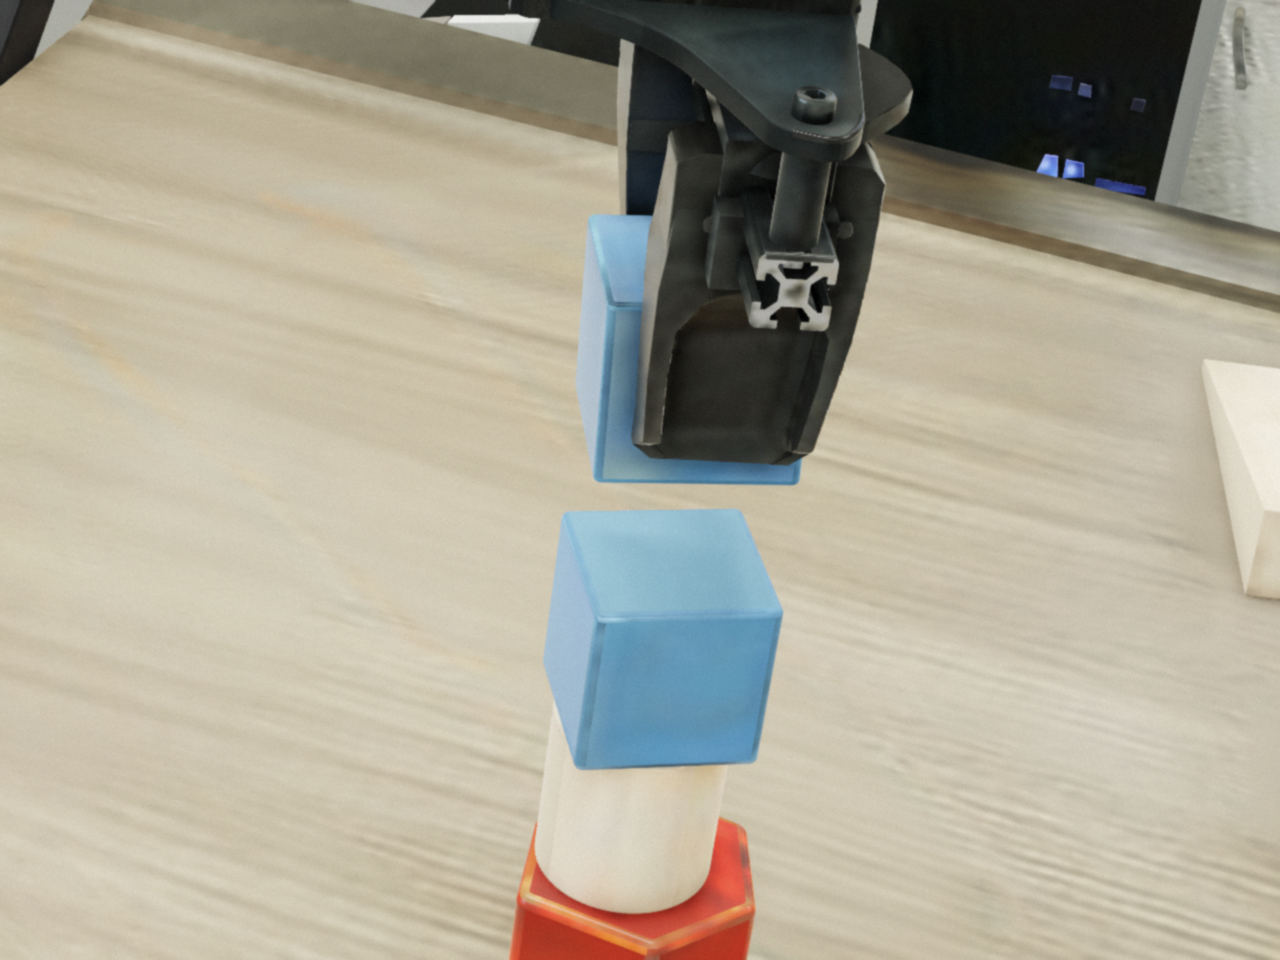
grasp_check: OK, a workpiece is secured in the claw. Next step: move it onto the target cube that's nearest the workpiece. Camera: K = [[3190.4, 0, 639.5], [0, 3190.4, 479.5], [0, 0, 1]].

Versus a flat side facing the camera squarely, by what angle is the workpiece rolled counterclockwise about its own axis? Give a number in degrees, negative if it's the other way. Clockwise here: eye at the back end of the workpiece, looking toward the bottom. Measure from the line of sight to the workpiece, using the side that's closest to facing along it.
9

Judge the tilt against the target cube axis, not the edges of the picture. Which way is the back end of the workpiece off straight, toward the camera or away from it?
Away from the camera, by 3°.

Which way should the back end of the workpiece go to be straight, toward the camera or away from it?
Toward the camera, by 3°.

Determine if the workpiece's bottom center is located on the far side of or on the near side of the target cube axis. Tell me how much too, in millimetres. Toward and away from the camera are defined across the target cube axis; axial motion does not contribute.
Near side, 4 mm

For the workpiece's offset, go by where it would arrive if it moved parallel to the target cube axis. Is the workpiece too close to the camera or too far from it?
Too close

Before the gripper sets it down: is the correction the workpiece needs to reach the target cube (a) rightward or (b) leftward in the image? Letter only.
a

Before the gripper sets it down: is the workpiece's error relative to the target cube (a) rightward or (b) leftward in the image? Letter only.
b

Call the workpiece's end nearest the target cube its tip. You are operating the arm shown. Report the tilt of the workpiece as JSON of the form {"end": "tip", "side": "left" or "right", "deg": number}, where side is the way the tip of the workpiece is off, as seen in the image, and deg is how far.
{"end": "tip", "side": "right", "deg": 3}

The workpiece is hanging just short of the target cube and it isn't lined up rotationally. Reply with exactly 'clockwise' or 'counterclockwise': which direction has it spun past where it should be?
clockwise

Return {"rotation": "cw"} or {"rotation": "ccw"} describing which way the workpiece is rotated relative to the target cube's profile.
{"rotation": "cw"}
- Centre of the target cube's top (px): [671, 559]
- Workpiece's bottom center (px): [684, 435]
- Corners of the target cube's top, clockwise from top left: [559, 508], [742, 504], [787, 612], [596, 617]
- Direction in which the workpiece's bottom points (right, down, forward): [-0.08, 0.86, 0.50]
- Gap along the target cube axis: 25 mm
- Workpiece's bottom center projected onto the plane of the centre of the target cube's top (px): [663, 572]
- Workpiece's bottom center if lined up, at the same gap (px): [692, 422]
